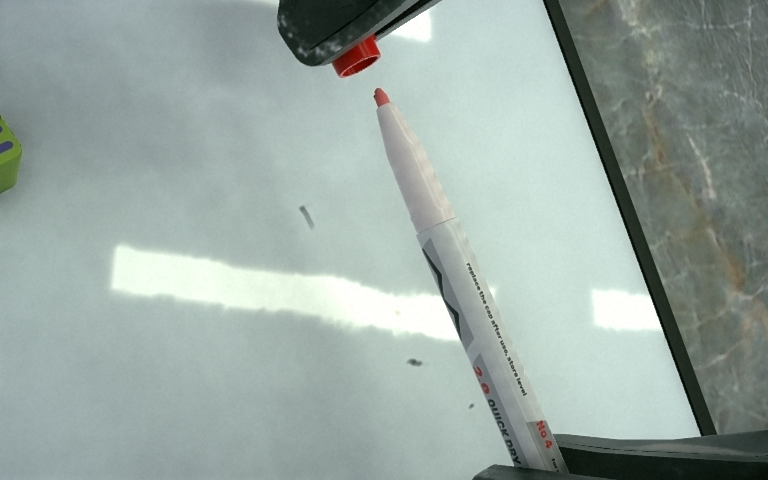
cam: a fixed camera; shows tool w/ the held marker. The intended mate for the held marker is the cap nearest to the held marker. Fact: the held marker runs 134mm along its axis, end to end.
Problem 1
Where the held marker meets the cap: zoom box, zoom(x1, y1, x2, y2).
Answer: zoom(250, 0, 480, 230)
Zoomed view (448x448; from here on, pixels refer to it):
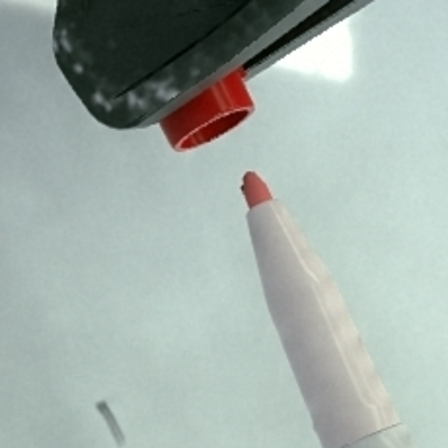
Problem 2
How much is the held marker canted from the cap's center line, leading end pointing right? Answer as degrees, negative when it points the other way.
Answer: 4
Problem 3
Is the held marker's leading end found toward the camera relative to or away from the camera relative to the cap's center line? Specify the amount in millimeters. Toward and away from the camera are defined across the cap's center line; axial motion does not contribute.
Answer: 2.0 mm toward
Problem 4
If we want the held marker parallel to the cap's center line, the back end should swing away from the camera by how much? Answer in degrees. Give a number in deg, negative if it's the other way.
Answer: 3
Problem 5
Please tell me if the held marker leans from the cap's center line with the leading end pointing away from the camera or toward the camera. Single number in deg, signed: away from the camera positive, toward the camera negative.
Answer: 3
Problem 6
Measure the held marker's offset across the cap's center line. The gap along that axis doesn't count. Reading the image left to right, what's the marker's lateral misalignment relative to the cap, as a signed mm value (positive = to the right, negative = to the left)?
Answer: +1.1 mm
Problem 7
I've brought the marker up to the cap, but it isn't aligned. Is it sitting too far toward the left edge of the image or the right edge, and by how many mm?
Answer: The right edge, 1.1 mm
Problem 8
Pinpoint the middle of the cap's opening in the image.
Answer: [214, 129]
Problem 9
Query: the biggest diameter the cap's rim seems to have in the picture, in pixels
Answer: 78
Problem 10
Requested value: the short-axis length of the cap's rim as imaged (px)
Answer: 16
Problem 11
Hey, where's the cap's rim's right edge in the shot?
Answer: [249, 111]
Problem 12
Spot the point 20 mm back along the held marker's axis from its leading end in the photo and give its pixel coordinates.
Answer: [318, 335]
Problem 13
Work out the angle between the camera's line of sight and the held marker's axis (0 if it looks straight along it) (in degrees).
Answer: 77
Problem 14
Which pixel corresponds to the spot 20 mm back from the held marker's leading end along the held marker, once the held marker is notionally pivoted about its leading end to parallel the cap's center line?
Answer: [328, 331]
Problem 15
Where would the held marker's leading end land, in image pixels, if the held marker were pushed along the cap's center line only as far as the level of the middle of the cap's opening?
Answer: [221, 121]
